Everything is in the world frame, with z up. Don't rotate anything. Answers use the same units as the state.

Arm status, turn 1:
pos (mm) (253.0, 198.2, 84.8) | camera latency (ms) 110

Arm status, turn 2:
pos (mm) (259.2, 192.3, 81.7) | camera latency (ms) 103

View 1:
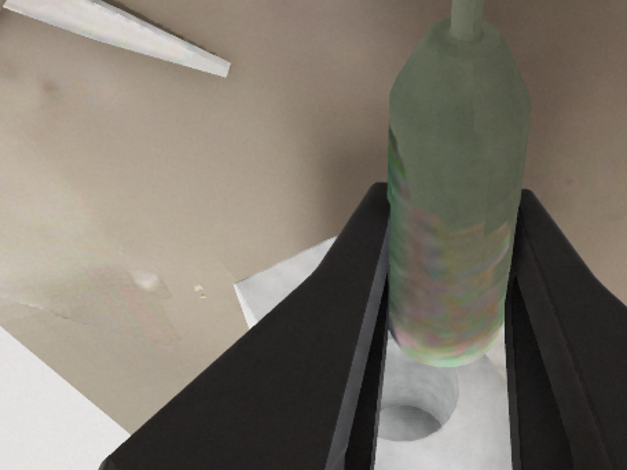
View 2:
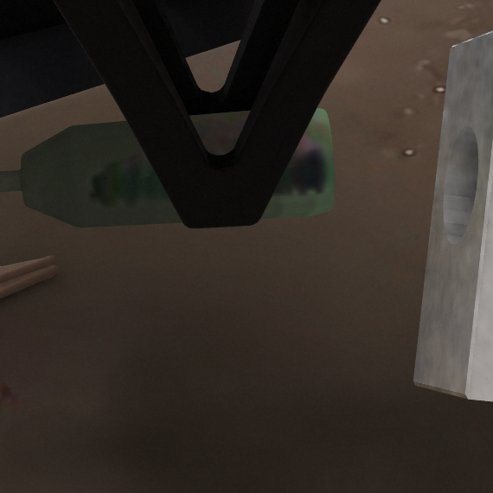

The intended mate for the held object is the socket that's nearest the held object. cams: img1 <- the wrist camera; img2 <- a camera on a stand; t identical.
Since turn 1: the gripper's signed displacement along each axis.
(6.2, -5.9, -3.1)

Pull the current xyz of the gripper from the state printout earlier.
(259.2, 192.3, 81.7)
